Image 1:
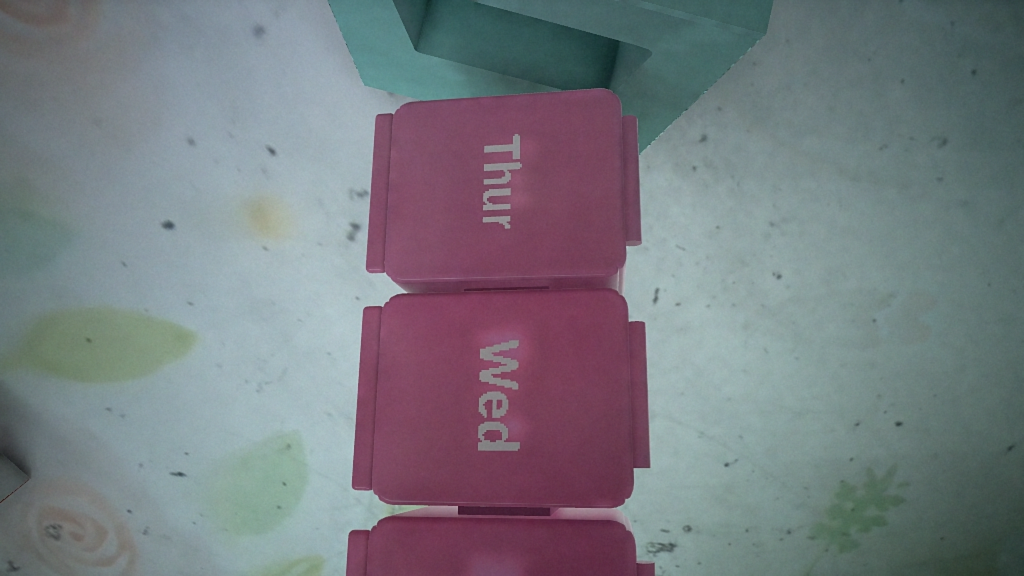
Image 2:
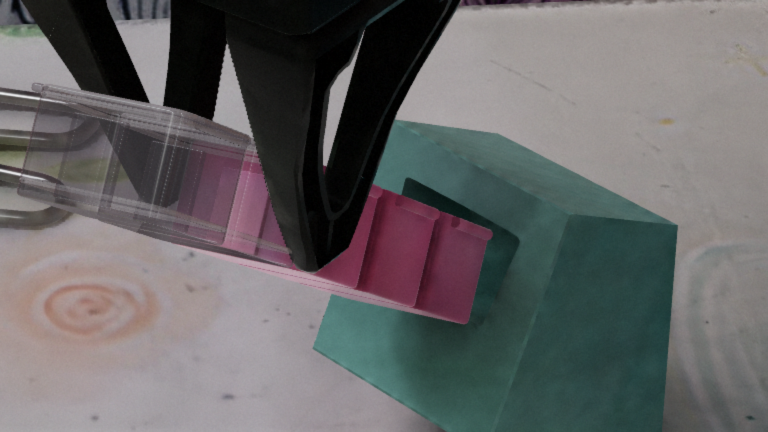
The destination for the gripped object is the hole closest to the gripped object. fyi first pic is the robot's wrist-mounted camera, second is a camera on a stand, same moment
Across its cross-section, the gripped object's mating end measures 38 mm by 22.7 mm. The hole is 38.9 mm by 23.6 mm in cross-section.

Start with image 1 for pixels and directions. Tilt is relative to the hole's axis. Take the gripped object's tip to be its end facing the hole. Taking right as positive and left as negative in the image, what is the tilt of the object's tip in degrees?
-12°
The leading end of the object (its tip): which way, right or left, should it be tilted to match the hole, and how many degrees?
Right, 12°
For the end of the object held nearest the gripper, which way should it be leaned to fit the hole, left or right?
left
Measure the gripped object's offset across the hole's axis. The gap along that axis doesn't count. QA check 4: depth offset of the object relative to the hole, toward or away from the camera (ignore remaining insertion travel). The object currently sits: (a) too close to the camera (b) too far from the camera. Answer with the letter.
b
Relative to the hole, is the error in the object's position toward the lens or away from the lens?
Away from the lens
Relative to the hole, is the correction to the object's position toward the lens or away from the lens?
Toward the lens
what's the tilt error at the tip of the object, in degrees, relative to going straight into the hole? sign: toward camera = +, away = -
-12°
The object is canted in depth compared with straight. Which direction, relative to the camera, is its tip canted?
Away from the camera
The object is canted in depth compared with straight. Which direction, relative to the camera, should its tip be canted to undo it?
Toward the camera
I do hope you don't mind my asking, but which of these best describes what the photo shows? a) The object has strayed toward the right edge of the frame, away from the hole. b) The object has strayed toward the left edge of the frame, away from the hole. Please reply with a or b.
a
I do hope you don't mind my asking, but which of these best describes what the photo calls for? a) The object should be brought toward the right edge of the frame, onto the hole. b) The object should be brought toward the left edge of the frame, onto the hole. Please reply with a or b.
b
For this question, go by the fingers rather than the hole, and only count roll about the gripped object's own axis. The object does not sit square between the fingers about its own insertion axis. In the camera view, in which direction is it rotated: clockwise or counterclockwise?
Counterclockwise
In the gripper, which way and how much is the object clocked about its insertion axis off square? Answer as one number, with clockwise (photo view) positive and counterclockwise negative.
-9°
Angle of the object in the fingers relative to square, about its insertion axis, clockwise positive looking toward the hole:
-9°
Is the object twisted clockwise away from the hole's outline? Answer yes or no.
No
